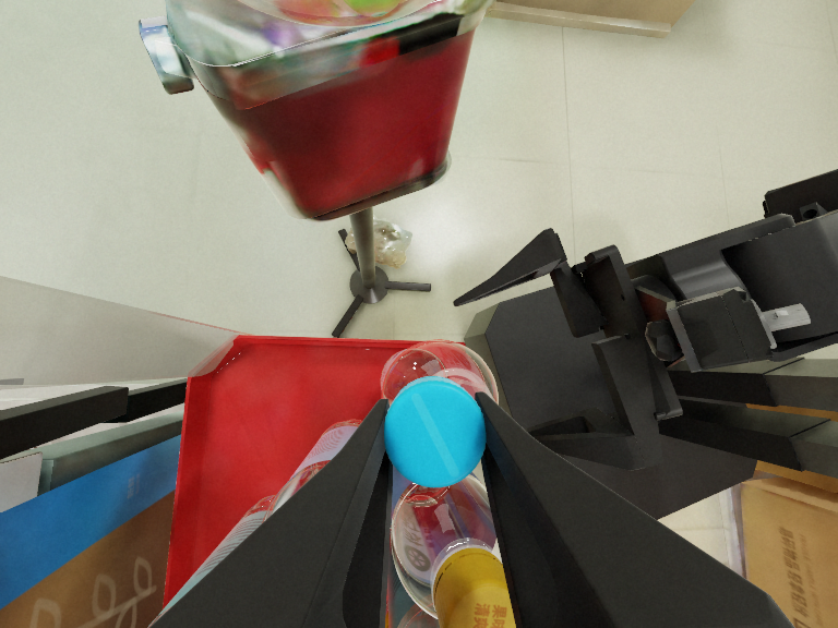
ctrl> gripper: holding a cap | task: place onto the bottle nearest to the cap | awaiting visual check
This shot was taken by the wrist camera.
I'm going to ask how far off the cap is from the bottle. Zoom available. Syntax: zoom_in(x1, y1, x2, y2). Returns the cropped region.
zoom_in(360, 310, 570, 520)
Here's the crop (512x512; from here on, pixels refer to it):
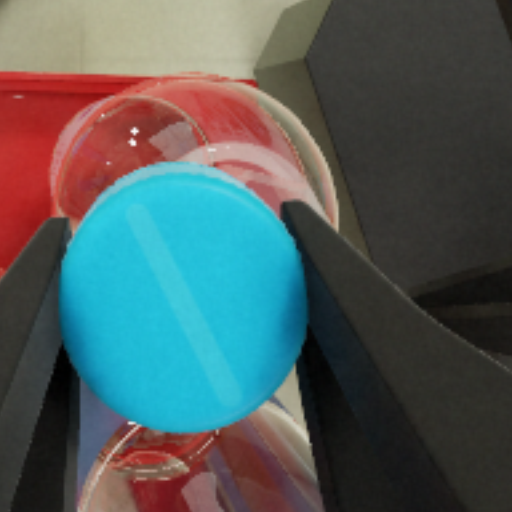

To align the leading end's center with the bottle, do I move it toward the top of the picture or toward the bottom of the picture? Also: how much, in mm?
Up, 1.1 mm

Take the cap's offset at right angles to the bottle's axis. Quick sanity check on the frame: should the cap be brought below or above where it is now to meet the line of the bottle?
Above

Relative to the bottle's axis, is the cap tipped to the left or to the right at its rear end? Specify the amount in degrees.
Left, 8°

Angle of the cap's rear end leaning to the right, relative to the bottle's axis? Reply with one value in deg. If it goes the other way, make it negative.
-8
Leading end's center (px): (178,270)
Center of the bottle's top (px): (261,253)
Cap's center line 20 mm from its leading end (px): (182,302)
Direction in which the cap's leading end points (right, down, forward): [0.02, 0.14, 0.99]
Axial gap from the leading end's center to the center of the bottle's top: 6.4 mm
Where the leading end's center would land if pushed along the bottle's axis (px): (171,263)
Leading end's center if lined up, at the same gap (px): (273,260)
